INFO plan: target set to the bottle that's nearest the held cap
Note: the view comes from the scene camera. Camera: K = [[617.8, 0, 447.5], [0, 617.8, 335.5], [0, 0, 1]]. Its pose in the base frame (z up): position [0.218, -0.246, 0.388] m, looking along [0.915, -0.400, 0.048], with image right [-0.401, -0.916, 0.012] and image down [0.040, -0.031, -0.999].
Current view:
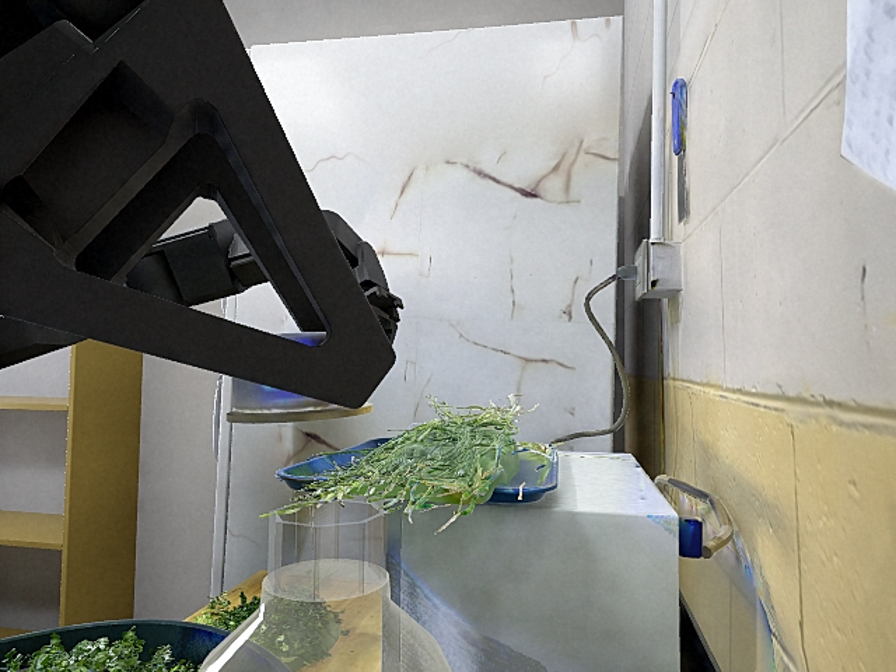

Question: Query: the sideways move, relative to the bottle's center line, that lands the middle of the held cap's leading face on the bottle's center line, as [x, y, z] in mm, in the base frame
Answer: [-8.7, -4.7, 0.0]
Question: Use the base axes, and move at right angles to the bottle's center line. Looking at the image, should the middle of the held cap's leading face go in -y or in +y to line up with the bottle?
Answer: -y
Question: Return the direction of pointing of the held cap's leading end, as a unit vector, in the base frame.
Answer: [-0.01, -0.07, -1.00]
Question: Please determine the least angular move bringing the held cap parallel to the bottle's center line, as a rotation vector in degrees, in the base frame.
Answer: [4, 0, 0]
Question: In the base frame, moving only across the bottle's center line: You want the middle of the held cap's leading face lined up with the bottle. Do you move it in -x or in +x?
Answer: -x
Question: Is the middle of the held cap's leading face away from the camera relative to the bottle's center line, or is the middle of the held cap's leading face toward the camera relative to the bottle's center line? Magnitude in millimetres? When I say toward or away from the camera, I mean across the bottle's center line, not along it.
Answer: Away, 7.6 mm
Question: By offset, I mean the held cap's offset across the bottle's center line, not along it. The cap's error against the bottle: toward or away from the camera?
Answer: Away
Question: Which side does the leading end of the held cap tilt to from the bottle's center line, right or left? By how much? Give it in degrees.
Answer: Right, 4 deg
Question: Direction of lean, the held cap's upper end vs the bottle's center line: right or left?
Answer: Left
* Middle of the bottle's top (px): [328, 511]
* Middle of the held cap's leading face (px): [301, 414]
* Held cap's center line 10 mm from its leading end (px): [299, 371]
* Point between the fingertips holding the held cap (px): [361, 381]
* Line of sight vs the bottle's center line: 77 deg
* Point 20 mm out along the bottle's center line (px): [330, 419]
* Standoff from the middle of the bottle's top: 20.5 mm
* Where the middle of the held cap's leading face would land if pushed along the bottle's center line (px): [299, 505]
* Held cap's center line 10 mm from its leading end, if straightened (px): [302, 371]
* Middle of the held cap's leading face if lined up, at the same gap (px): [330, 417]
